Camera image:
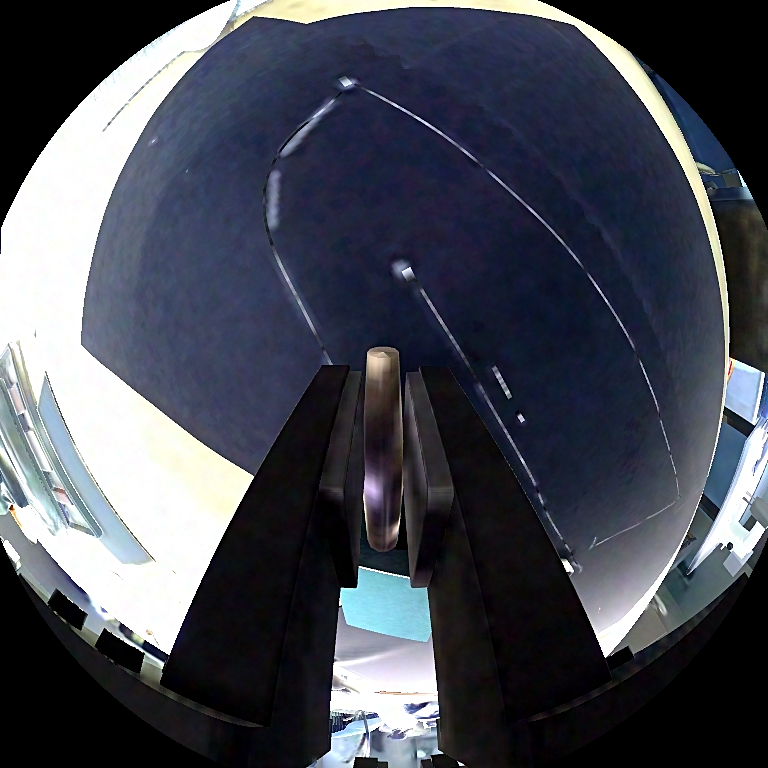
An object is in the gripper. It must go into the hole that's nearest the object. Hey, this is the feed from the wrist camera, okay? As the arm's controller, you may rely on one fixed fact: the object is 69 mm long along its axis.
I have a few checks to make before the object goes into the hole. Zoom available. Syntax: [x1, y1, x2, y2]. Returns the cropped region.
[310, 440, 460, 590]
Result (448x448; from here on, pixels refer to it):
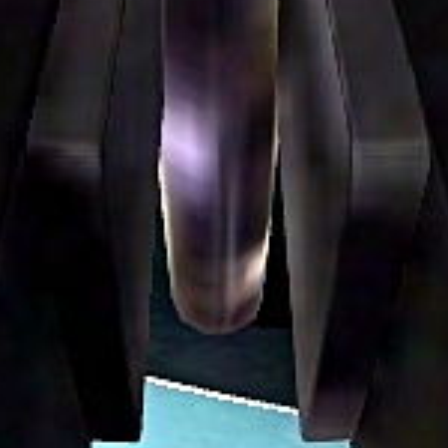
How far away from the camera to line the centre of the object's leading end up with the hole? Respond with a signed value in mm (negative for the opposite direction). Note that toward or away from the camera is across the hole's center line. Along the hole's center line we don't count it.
3
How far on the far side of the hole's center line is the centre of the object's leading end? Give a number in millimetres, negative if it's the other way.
-3
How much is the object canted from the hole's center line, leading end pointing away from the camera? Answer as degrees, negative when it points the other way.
8
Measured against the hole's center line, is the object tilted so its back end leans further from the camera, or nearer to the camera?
Nearer
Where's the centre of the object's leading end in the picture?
(217, 296)
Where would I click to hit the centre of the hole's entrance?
(272, 287)
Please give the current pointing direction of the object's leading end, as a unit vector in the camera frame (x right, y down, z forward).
[0.00, 0.88, 0.47]
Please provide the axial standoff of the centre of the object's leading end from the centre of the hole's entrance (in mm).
1 mm
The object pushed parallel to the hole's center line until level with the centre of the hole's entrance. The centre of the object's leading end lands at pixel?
(217, 303)
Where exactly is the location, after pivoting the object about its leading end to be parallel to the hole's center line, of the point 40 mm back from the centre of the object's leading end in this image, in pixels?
(217, 19)
